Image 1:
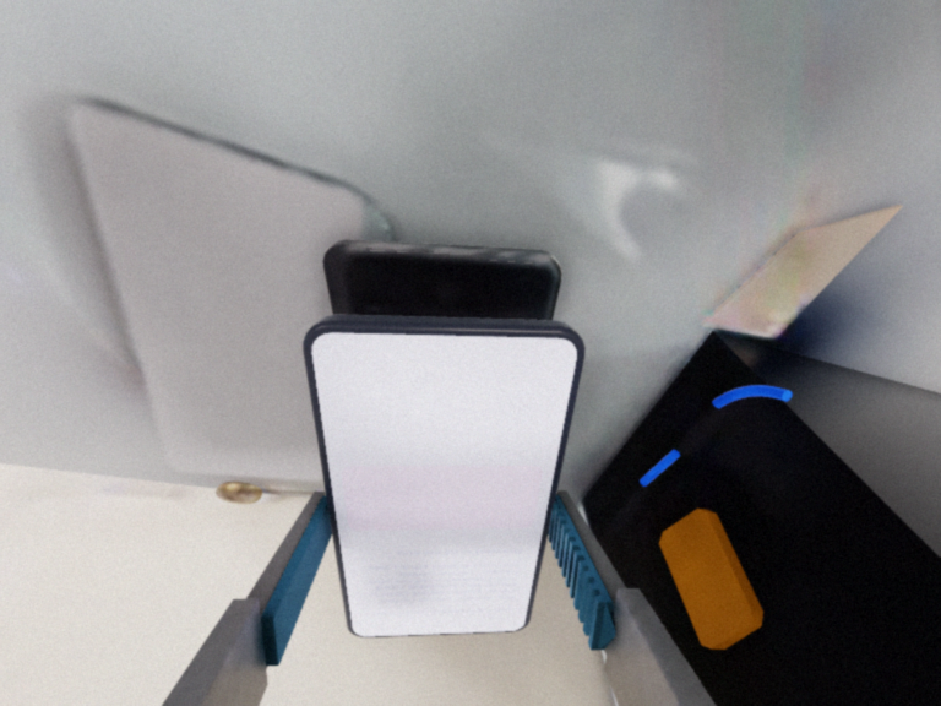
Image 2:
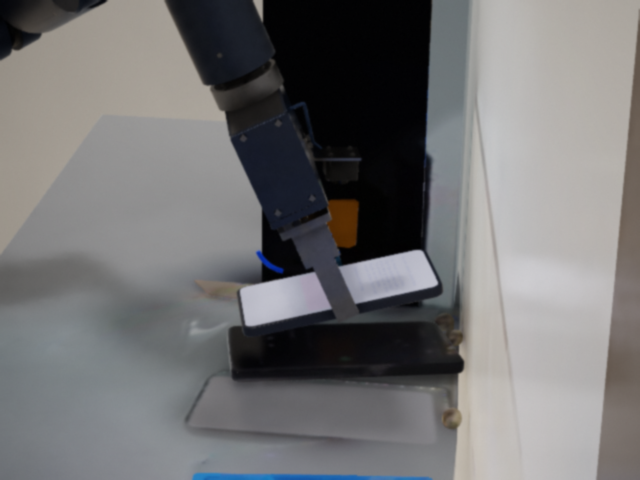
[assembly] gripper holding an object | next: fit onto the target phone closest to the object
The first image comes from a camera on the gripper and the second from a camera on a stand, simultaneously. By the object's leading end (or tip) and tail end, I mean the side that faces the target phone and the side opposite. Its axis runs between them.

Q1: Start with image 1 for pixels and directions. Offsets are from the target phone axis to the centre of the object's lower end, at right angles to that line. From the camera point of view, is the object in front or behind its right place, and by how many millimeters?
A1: In front, 4.2 mm

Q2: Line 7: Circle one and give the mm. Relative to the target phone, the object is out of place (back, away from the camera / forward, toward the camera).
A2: Forward, toward the camera, 4.2 mm

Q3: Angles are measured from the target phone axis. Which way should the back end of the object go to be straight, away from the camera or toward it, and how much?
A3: Away from the camera, 12 degrees.
